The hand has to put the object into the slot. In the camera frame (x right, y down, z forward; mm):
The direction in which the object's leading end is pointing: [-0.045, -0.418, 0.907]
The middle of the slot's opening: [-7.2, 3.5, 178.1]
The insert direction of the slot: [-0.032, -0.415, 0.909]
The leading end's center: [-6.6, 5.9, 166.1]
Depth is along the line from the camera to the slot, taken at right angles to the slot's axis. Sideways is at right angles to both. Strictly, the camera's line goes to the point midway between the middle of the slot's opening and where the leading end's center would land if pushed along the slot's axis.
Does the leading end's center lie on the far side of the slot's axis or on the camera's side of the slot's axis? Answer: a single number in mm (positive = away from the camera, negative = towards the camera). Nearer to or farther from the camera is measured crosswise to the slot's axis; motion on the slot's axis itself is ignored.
-2.8
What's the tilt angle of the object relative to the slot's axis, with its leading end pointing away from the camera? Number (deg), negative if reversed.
0
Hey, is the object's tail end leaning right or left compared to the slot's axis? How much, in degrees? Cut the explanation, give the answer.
1° right
